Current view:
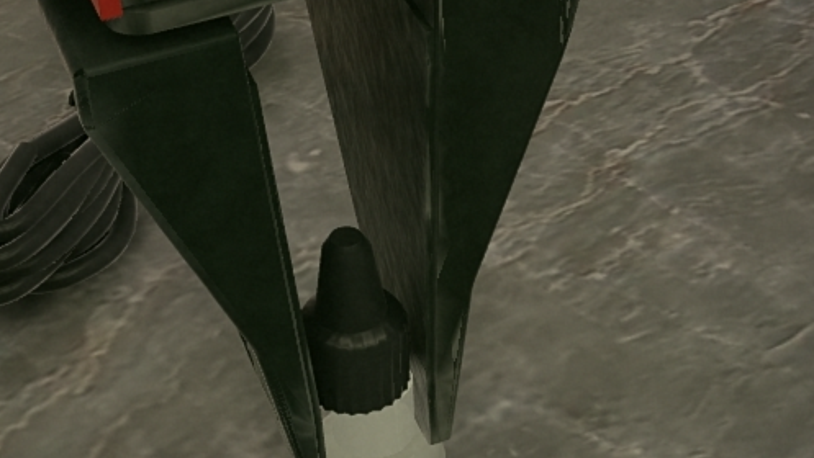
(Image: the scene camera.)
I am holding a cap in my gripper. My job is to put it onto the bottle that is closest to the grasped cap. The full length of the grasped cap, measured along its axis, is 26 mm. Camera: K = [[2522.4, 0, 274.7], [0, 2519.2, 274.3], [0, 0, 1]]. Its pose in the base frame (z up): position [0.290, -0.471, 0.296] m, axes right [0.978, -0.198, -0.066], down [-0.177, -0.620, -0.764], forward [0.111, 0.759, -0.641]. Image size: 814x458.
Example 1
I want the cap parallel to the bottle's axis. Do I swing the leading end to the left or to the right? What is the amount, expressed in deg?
Left, 1 degree
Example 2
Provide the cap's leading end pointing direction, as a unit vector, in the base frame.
[0.01, -0.01, -1.00]
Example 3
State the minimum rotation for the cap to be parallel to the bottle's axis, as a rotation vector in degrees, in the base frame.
[1, 0, 0]
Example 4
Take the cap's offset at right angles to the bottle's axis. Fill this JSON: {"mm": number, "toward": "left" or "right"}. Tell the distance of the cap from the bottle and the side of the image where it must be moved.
{"mm": 2.1, "toward": "right"}
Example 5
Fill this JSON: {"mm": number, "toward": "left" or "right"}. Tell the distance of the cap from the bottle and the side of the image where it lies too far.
{"mm": 2.1, "toward": "left"}
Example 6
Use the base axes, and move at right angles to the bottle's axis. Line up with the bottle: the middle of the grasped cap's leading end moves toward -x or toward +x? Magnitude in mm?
+x, 2.2 mm
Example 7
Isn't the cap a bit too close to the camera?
Yes
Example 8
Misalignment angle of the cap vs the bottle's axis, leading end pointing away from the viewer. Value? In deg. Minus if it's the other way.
-1
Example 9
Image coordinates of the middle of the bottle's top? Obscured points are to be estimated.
(370, 379)
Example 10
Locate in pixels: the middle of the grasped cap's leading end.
(356, 379)
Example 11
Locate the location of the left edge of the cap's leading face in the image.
(301, 382)
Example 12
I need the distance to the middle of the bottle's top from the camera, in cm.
35.4 cm
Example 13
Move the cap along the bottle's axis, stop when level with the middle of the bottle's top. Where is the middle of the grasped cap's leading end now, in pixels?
(356, 383)
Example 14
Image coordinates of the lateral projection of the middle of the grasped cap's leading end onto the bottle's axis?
(370, 375)
